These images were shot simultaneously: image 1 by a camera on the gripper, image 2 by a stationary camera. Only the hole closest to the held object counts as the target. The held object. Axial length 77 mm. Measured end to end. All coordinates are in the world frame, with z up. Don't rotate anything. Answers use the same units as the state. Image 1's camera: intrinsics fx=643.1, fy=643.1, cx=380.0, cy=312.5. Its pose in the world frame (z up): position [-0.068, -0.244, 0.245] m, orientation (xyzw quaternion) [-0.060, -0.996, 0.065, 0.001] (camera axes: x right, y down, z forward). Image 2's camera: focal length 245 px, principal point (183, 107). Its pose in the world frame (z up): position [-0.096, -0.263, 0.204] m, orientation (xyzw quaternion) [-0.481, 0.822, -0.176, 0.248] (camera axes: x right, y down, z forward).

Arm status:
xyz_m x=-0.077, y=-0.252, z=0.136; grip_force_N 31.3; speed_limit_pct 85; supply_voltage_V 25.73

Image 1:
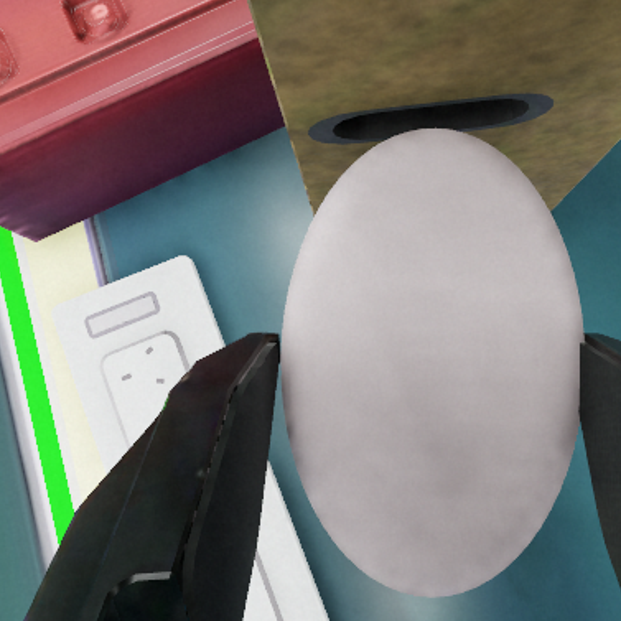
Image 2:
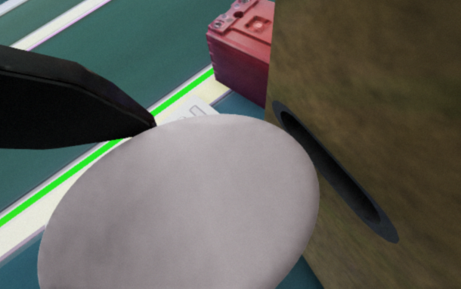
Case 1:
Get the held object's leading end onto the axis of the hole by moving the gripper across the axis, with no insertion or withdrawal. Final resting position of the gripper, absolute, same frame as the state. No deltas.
x=-0.078, y=-0.252, z=0.124
